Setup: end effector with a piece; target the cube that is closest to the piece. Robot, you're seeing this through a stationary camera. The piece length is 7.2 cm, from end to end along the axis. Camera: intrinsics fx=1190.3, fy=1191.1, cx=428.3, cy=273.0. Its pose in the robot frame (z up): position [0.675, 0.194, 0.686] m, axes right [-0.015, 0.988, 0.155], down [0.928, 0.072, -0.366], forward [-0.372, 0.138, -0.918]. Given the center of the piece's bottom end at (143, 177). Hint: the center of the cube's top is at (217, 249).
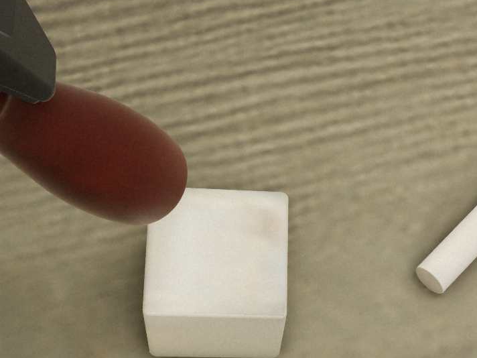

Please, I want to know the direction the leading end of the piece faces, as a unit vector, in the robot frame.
[-0.23, 0.35, -0.91]

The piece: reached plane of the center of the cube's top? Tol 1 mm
No

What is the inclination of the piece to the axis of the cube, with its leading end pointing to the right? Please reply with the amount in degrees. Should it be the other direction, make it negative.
22.4

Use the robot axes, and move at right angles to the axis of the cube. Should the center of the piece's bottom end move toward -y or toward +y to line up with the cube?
+y
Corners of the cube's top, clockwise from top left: (149, 184), (287, 189), (286, 316), (141, 313)
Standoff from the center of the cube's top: 38.2 mm
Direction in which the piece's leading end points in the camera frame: [0.21, 0.15, 0.97]

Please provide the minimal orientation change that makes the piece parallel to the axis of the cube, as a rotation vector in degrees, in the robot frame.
[-21, -13, 0]
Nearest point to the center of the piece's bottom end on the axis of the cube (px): (215, 168)
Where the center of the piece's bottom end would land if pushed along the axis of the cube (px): (155, 258)
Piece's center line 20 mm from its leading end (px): (89, 150)

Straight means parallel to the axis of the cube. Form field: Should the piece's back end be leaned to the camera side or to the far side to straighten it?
The back end should be leaned 10.5° to the far side.

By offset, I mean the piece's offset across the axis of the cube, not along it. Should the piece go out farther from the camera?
Yes
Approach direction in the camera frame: [-0.16, 0.37, 0.92]
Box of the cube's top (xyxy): [141, 184, 287, 316]
